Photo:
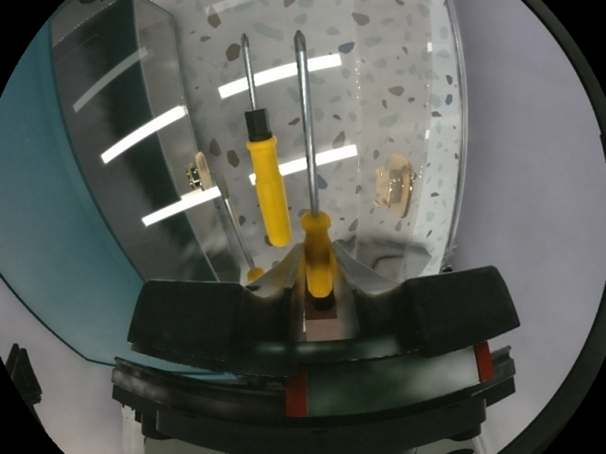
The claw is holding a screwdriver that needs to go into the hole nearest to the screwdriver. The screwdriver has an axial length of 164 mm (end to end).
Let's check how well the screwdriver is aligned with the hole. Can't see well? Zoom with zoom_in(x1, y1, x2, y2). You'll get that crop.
zoom_in(280, 230, 380, 330)
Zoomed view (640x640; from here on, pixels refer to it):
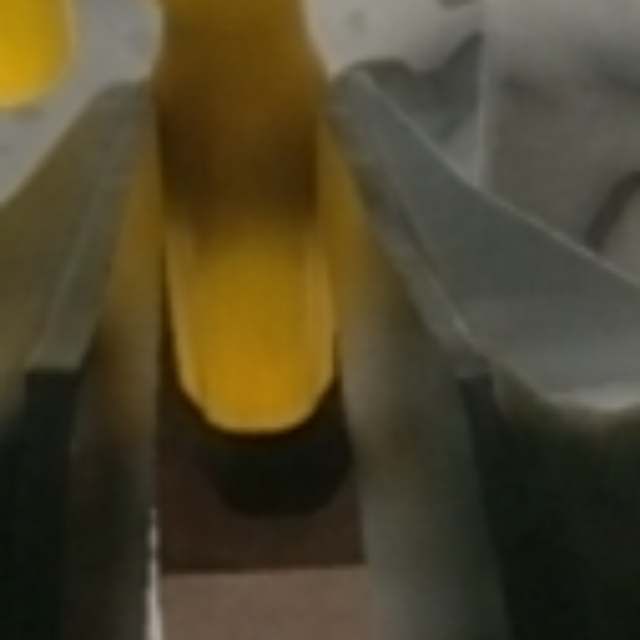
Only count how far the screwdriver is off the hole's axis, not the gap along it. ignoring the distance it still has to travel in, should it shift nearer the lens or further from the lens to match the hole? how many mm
nearer the lens, 7.5 mm
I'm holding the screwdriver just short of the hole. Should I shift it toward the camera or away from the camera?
I should shift it toward the camera.
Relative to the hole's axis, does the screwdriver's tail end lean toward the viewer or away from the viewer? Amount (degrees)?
0°
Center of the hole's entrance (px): [276, 454]
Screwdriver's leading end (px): [257, 380]
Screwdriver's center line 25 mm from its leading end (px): [248, 240]
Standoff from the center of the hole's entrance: 4.9 mm
